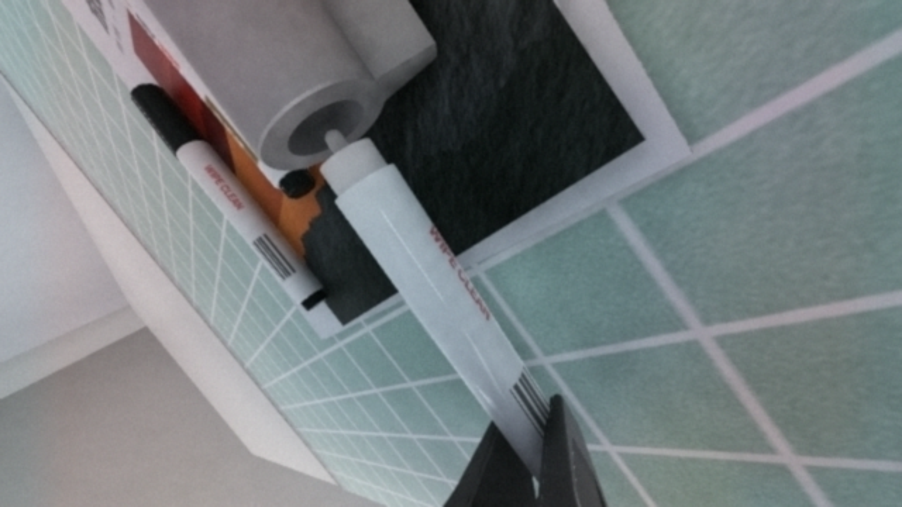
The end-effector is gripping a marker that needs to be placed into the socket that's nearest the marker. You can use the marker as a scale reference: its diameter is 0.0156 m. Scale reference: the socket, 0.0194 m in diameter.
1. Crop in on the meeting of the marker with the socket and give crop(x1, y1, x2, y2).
crop(240, 30, 530, 320)
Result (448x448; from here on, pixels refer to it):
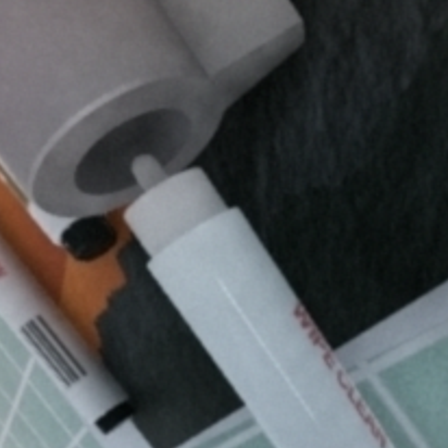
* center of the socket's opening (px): [136, 154]
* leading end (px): [137, 156]
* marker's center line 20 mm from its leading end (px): [220, 276]
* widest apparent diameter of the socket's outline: 133 px
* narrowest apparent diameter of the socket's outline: 61 px
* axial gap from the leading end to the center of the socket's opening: 1.9 mm
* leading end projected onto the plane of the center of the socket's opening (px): [129, 145]
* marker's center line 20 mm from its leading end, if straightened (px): [221, 274]
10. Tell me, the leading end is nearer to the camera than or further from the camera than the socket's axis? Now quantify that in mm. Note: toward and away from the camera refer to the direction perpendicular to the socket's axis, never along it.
nearer, 3.4 mm
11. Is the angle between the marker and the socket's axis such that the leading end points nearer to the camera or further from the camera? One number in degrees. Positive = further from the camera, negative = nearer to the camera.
-7
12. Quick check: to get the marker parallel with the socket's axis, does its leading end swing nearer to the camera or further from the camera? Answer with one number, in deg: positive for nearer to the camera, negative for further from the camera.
-7
